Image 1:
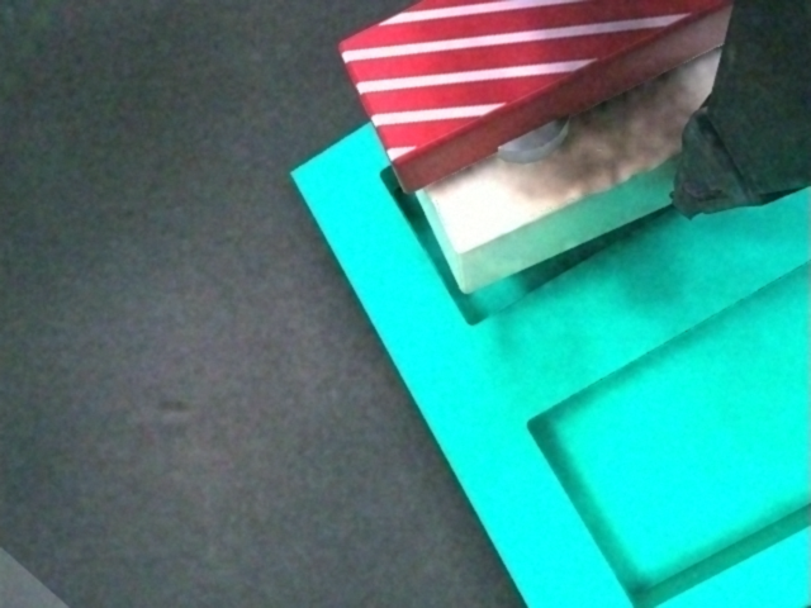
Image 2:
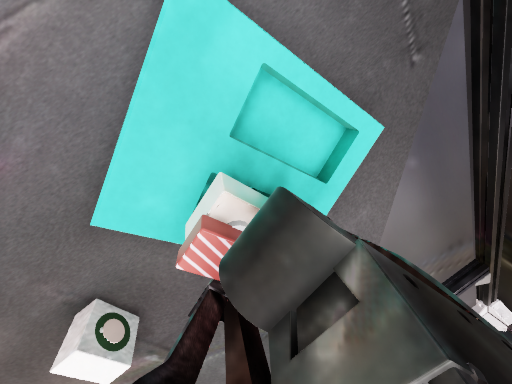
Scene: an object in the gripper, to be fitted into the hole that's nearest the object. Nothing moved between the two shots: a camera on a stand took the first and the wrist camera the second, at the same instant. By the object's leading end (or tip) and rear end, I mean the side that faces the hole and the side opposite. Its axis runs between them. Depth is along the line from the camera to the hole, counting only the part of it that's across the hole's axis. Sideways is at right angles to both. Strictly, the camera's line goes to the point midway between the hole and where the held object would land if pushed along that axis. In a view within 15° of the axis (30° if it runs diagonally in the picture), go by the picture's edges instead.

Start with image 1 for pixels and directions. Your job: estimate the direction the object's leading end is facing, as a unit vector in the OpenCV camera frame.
[0.20, 0.28, 0.94]
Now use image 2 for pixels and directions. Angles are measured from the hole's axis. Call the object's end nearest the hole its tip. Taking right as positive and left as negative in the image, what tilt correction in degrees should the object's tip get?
-7°
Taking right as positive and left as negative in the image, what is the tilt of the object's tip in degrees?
7°
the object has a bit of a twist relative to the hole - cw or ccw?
cw
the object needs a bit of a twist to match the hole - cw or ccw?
ccw
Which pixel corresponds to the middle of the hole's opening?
x=252, y=218
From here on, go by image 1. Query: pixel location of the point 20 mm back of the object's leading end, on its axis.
x=619, y=62
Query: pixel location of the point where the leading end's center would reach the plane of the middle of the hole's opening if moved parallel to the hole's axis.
x=604, y=155
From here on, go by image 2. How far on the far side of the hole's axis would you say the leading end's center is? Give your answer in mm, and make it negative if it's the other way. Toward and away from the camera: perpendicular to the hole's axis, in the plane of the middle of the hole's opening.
-4
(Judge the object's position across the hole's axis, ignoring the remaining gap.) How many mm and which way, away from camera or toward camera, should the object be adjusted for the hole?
4 mm away from the camera.
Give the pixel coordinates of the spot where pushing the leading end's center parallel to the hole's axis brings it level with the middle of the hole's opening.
x=251, y=213
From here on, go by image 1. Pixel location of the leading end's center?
x=608, y=131
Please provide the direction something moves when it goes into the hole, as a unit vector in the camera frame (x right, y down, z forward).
[0.21, 0.16, 0.96]
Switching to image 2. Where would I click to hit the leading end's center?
x=257, y=223
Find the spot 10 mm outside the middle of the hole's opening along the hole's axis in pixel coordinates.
x=257, y=227
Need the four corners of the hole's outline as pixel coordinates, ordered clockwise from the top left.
x=211, y=171, x=310, y=210, x=282, y=253, x=184, y=229
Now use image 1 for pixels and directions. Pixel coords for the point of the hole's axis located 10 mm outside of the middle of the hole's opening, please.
x=583, y=130
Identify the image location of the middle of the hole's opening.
x=581, y=150
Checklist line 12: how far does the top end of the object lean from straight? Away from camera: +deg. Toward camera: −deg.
7°
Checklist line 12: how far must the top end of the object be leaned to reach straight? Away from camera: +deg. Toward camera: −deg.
-7°
